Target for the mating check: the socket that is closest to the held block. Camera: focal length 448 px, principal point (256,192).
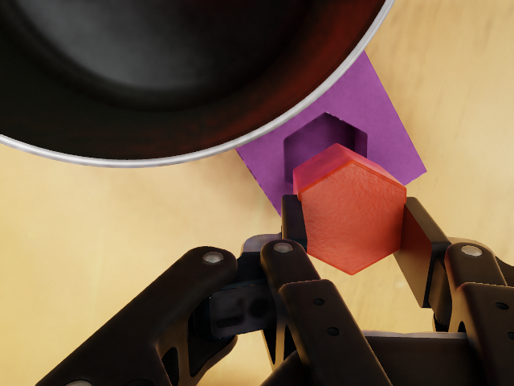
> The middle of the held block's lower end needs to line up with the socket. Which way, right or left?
Left

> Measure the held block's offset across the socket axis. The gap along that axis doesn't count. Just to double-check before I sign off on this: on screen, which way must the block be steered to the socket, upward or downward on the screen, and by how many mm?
Upward, 11 mm

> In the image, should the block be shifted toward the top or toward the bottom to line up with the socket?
Toward the top

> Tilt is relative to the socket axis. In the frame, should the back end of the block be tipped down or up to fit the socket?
down

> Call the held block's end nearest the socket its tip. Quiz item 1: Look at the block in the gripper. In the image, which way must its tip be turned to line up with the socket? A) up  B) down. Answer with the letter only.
A

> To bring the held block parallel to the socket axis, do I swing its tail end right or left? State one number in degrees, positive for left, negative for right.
-9

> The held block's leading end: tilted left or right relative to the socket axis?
Right
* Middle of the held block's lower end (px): (336,191)
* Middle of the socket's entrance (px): (325,160)
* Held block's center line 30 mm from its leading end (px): (347,211)
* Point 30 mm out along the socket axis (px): (347,178)
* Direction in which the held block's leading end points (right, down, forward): [0.03, -0.25, 0.97]
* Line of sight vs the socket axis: 21°
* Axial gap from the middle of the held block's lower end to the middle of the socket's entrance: 10 mm
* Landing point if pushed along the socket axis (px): (329,184)
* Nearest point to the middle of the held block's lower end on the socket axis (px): (332,166)
